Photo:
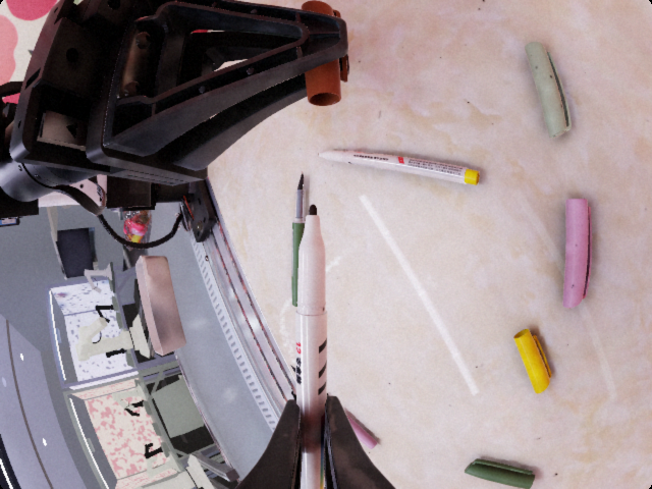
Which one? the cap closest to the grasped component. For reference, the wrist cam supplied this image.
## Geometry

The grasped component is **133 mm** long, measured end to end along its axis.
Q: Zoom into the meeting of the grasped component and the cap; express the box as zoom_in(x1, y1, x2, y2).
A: zoom_in(150, 60, 430, 340)
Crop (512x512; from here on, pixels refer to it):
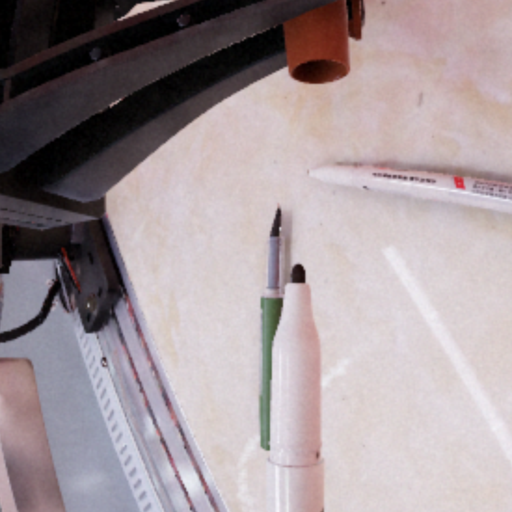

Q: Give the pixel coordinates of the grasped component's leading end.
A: [298, 263]

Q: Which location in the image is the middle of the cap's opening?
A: [319, 72]

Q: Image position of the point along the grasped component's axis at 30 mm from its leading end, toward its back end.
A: [296, 442]

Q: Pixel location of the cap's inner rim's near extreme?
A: [319, 60]

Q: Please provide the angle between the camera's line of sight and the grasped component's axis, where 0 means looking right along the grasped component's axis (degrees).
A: 83°

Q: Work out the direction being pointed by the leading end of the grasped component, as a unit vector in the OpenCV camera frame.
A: [0.02, -1.00, -0.03]

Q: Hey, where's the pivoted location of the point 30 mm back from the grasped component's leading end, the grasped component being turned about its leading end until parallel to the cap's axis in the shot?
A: [311, 440]

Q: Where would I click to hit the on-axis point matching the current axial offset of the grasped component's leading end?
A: [333, 260]

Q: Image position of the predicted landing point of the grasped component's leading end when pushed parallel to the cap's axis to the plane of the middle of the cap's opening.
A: [286, 78]

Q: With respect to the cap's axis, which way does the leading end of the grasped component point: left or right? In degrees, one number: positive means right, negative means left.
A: 5

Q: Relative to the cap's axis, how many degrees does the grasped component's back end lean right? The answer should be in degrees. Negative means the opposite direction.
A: -5

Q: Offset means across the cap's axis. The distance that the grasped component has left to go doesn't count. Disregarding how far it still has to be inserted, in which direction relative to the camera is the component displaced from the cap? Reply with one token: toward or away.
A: away

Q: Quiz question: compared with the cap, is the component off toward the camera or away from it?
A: Away from it
